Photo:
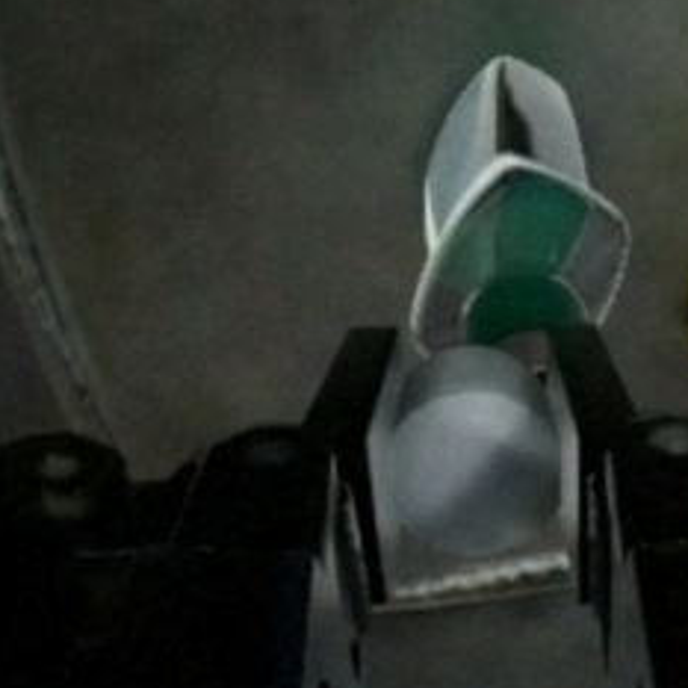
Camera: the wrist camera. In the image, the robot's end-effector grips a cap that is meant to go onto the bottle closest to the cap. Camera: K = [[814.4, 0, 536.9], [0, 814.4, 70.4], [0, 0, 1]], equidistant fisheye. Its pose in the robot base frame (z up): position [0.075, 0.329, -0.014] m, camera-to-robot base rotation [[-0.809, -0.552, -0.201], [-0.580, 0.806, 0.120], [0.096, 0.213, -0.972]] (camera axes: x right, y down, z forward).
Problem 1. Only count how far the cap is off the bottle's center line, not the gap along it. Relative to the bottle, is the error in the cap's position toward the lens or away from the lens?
Away from the lens

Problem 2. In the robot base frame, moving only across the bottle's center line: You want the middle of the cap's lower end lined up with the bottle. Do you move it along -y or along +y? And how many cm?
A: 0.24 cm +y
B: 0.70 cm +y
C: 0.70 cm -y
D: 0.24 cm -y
C

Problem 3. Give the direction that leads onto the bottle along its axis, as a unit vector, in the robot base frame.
[0.00, 0.00, -1.00]

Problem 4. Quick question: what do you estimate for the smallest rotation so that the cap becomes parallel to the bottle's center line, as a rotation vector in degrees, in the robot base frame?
[-12, -9, 0]

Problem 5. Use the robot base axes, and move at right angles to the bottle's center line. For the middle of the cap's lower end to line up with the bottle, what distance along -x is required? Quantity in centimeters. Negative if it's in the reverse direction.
0.66

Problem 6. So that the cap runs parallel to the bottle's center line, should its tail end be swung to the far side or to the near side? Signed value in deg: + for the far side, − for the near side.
15
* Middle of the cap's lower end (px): (471, 421)
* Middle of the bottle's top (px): (534, 382)
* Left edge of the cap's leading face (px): (390, 427)
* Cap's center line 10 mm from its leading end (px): (473, 449)
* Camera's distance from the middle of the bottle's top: 12.2 cm
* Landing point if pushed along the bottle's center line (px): (470, 395)
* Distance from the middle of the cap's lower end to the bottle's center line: 0.96 cm
